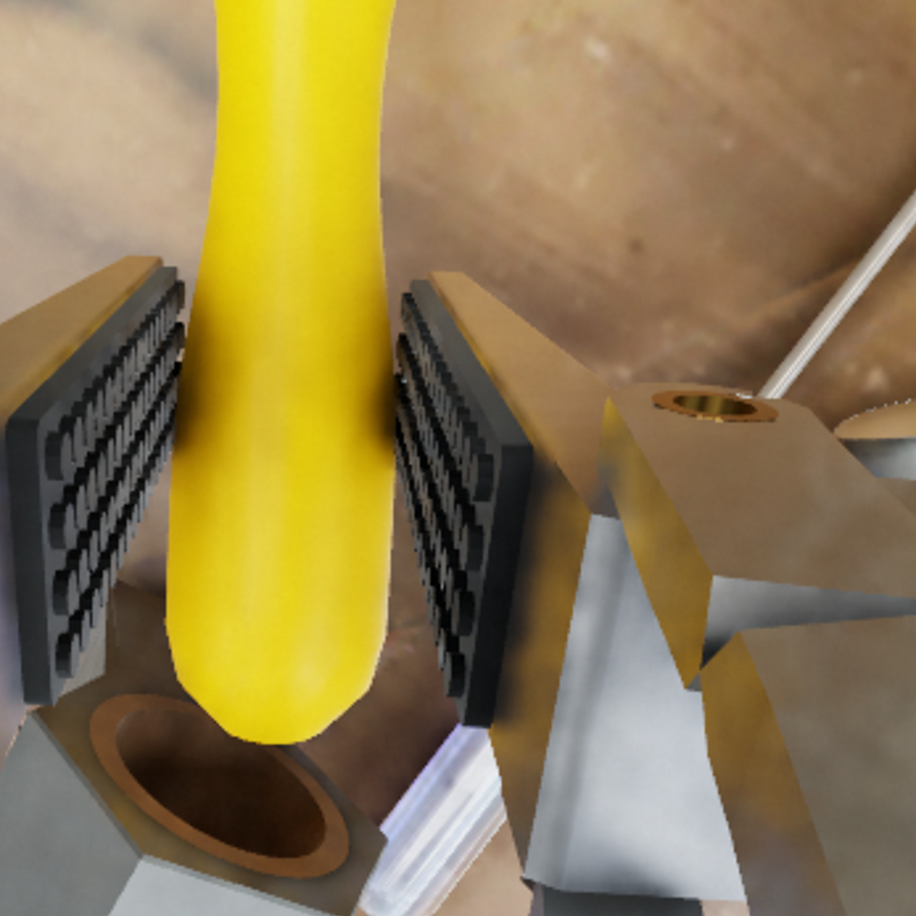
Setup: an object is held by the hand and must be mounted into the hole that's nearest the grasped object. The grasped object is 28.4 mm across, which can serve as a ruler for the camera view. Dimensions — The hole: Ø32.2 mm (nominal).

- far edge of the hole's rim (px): [247, 738]
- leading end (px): [272, 720]
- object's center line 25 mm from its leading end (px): [278, 541]
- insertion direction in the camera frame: [-0.47, 0.83, 0.30]
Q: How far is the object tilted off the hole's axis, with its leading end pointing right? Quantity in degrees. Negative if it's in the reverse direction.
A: 26
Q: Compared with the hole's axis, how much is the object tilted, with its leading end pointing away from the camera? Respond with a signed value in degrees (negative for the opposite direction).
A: 6
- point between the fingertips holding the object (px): [289, 358]
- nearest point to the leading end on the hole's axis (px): [259, 715]
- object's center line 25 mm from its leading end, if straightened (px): [365, 563]
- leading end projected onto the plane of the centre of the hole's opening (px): [236, 783]
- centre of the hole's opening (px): [223, 778]
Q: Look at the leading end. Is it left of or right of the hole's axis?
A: right
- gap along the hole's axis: 11 mm
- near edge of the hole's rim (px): [193, 827]
